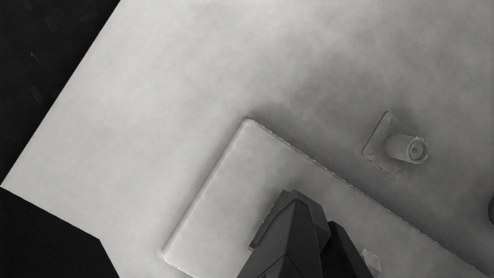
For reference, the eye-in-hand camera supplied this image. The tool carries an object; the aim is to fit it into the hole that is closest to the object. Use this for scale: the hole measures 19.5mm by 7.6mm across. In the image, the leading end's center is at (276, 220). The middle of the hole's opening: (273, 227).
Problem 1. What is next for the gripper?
Shift the object 2.9 mm toward the bottom of the picture. Then slide it straight in.
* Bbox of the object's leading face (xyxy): [252, 189, 300, 251]
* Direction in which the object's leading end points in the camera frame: [-0.30, -0.10, 0.95]
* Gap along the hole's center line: 2.7 mm
